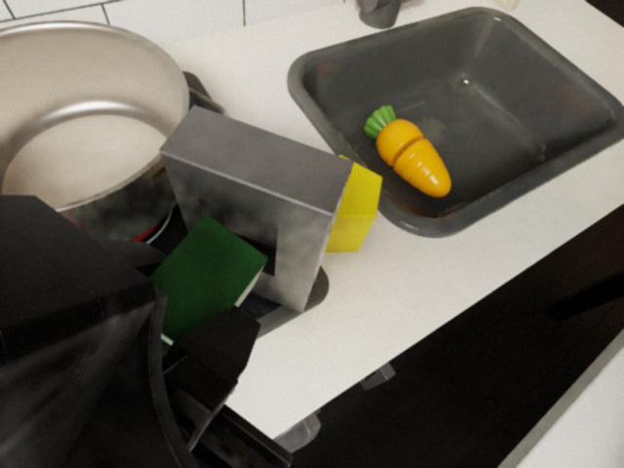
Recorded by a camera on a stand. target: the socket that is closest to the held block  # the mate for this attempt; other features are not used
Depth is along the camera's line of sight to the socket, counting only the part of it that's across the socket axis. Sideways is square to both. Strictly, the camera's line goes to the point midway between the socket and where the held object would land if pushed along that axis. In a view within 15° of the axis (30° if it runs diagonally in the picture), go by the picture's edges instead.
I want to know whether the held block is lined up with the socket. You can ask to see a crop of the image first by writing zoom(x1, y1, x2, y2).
zoom(130, 150, 390, 410)
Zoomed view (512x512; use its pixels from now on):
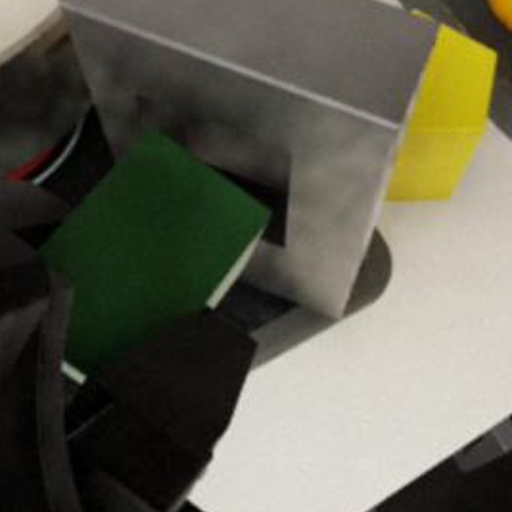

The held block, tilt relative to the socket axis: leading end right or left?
right

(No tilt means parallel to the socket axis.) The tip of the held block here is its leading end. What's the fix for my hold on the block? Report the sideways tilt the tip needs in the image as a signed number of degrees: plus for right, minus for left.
-11°

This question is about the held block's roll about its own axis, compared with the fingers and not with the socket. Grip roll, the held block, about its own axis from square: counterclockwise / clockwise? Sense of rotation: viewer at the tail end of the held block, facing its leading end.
clockwise

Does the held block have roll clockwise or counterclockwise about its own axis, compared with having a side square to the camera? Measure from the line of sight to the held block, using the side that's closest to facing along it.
counterclockwise

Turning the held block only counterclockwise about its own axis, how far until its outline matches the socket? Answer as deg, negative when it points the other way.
11

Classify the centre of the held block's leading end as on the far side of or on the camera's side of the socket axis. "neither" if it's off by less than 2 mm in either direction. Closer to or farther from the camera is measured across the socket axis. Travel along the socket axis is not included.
neither

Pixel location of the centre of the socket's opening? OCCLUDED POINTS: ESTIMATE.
(218, 180)

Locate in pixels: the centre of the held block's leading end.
(204, 203)

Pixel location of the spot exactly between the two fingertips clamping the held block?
(127, 308)

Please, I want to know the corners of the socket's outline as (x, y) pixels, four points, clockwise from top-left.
(134, 93), (291, 152), (284, 248), (163, 201)

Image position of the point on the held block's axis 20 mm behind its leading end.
(136, 286)

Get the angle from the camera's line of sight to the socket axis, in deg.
66

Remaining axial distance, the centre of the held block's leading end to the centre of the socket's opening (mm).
5.5 mm

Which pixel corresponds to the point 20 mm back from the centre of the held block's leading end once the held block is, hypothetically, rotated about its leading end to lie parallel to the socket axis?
(155, 295)

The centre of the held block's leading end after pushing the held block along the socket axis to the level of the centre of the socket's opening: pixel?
(216, 180)
